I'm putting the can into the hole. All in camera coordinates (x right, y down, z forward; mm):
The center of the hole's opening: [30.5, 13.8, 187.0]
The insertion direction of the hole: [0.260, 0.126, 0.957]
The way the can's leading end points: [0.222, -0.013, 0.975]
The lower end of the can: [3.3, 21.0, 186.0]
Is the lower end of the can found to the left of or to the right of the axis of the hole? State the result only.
left
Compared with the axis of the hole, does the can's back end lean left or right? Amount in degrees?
right, 2°
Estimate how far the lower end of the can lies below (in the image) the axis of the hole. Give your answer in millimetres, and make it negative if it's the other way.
7.2
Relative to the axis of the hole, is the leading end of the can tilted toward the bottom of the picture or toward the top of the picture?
up
